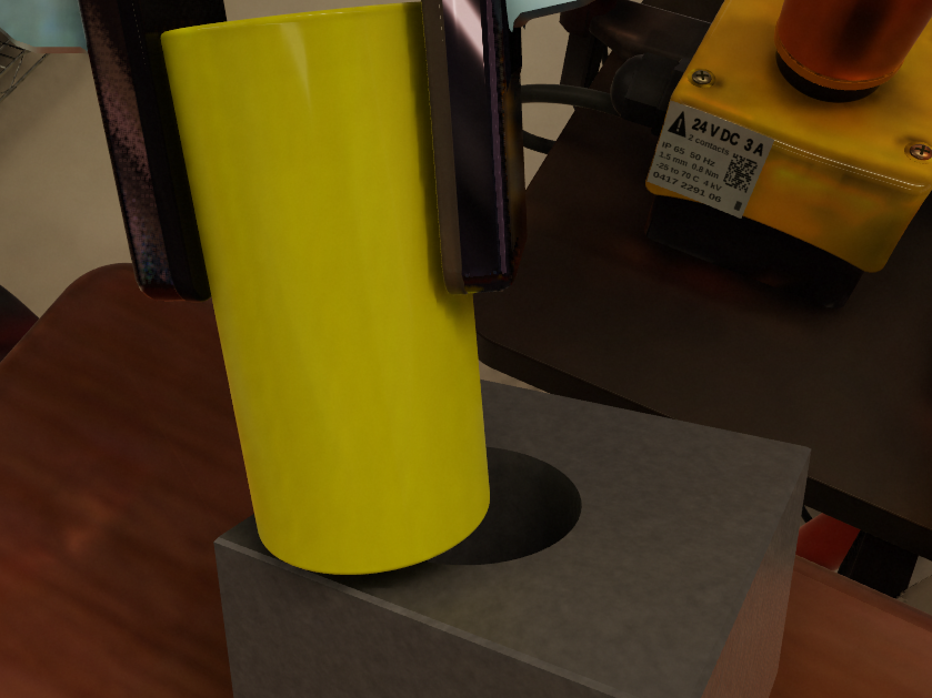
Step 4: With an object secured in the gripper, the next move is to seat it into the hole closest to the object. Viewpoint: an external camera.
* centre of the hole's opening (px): (464, 497)
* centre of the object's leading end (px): (374, 507)
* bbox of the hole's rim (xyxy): [348, 445, 581, 565]
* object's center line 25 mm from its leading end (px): (347, 321)
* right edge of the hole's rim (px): (579, 494)
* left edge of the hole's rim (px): (348, 501)
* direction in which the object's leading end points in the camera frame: [0.11, 0.93, 0.35]
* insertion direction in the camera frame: [0.03, 0.94, 0.35]
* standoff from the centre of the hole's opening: 3.6 mm
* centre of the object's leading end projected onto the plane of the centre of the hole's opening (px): (375, 532)
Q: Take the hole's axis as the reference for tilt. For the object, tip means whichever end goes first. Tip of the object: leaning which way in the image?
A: Right
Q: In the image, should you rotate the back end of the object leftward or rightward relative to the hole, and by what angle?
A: Rightward, 5°
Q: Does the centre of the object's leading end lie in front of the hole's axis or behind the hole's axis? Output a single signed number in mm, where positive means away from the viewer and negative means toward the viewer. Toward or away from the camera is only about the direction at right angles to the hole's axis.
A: -8.0
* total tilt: 5 degrees
